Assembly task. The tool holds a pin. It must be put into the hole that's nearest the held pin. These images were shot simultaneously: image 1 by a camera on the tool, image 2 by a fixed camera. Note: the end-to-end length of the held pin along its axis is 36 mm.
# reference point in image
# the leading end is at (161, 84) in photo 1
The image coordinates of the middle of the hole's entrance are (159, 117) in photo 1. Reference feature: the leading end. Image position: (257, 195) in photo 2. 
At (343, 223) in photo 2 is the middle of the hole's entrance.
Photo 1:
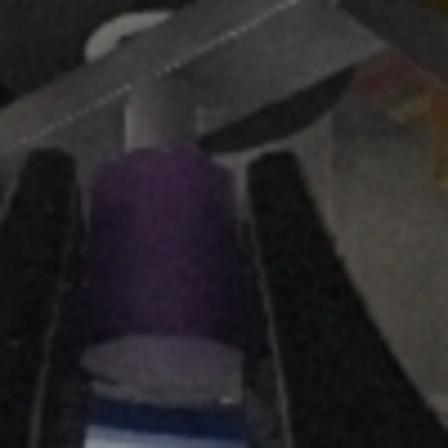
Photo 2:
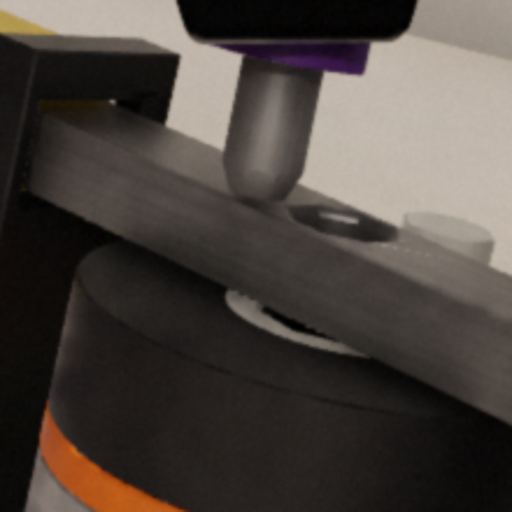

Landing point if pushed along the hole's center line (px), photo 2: (255, 203)

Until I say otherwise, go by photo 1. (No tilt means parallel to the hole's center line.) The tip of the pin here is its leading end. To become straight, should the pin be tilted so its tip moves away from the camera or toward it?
It should be tilted so its tip moves toward the camera.

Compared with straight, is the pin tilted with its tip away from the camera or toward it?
It's tilted with its tip away from the camera.
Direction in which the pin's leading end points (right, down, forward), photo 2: [-0.20, 0.97, 0.11]
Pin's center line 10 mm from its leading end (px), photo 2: (276, 97)
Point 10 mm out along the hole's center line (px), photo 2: (366, 127)
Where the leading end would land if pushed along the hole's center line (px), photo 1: (162, 78)

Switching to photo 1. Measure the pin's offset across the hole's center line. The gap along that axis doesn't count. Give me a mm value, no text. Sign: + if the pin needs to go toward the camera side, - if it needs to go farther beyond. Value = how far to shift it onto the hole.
-9

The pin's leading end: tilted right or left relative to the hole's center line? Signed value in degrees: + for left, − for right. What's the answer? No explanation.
+5
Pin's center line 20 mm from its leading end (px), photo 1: (162, 229)
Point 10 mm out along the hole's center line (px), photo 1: (152, 184)
